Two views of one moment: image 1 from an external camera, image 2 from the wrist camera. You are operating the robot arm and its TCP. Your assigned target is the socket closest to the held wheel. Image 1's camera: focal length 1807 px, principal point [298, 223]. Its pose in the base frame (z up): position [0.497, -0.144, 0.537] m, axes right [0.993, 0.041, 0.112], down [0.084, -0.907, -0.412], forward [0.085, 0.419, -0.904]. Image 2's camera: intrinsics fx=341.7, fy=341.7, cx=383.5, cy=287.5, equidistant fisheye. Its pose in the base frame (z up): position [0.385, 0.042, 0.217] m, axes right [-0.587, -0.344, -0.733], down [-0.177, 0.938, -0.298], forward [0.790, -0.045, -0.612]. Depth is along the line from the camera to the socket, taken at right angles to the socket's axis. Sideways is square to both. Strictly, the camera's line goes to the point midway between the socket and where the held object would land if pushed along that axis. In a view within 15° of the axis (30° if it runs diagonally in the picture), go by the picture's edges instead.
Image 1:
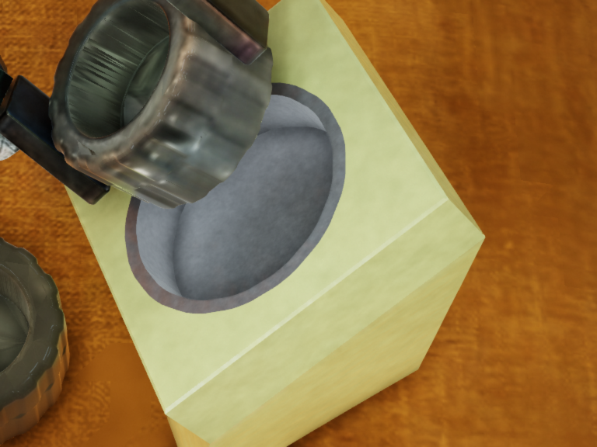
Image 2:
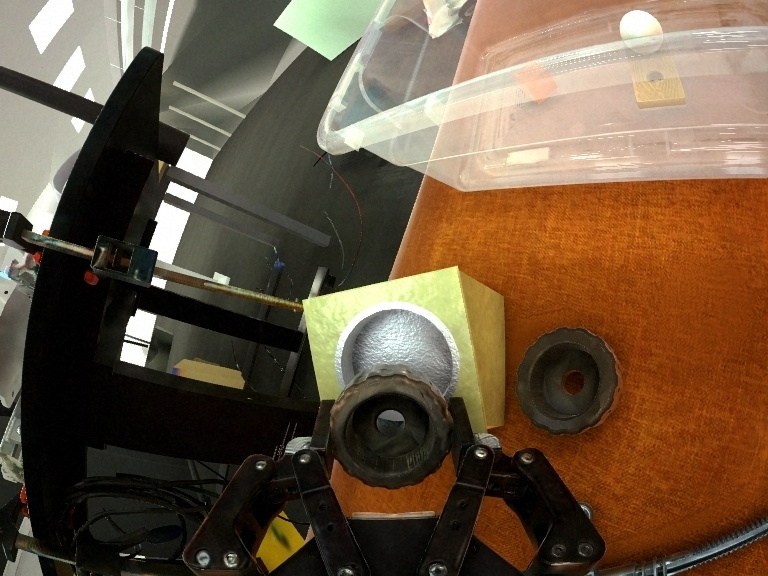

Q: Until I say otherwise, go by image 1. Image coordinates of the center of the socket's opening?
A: [232, 194]

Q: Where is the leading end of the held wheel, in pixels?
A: [197, 109]

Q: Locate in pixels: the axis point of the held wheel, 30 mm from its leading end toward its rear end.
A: [118, 68]

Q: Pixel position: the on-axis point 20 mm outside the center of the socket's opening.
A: [192, 160]

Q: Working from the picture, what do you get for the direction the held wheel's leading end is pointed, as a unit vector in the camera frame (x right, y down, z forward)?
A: [0.68, 0.34, 0.65]

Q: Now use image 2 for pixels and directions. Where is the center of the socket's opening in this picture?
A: [394, 366]

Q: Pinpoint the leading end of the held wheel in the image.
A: [391, 416]

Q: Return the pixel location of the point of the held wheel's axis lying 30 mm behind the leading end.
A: [390, 436]

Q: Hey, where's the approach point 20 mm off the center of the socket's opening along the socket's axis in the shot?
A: [385, 372]

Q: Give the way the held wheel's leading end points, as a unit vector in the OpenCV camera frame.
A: [0.04, 0.06, 1.00]

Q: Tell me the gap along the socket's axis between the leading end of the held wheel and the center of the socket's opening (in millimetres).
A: 8.7 mm

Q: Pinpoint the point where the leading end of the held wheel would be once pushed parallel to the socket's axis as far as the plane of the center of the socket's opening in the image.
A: [394, 412]

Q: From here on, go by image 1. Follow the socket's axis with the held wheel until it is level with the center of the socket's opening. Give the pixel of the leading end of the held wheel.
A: [213, 124]

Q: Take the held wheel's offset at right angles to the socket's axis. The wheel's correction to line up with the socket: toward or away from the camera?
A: Toward

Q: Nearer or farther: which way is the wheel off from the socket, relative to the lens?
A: Farther

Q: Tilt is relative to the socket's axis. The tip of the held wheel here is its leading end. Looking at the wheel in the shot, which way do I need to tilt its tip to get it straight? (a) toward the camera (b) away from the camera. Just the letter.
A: b

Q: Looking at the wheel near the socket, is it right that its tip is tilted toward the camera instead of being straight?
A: Yes

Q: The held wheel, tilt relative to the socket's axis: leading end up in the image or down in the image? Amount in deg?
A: Up, 11°

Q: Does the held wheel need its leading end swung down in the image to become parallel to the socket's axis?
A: Yes

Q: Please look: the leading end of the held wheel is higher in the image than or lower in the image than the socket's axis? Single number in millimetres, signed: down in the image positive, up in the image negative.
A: -11.4
